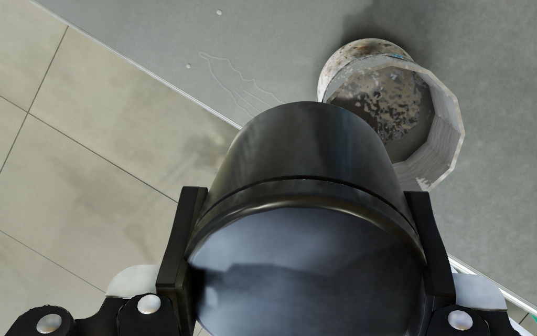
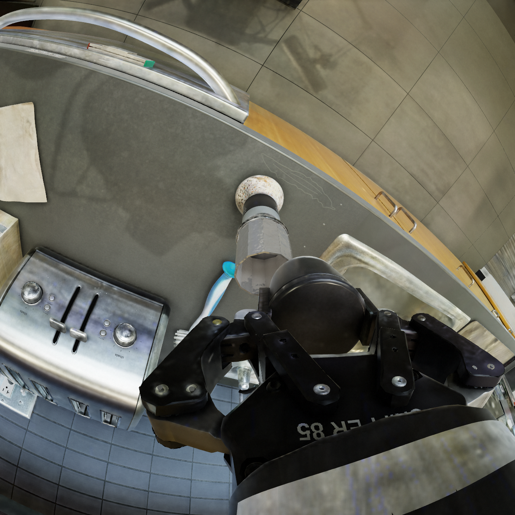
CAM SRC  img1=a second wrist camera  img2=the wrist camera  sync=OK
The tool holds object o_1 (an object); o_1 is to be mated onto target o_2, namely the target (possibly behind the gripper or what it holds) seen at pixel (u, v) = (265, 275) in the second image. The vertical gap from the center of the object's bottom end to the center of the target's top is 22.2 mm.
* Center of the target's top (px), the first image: (390, 135)
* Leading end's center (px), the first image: (306, 170)
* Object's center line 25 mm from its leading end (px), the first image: (306, 223)
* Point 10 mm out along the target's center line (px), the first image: (393, 141)
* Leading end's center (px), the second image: (304, 288)
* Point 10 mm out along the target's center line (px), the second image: (265, 284)
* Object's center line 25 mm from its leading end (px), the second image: (309, 305)
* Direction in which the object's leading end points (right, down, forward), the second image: [0.03, -0.32, 0.95]
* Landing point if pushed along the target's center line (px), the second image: (300, 268)
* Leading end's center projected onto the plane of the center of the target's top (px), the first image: (309, 155)

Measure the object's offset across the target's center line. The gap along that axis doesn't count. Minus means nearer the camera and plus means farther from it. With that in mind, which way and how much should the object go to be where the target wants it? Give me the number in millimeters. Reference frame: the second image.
+3 mm

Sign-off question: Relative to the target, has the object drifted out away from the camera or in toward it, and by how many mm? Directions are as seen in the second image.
In toward the camera, 3 mm

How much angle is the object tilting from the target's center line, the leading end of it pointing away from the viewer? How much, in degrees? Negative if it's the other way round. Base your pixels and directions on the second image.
+21

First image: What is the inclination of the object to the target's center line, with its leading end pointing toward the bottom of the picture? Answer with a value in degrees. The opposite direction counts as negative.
-21

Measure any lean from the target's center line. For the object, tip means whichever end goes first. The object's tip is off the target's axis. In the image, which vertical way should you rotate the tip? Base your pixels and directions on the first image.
Down
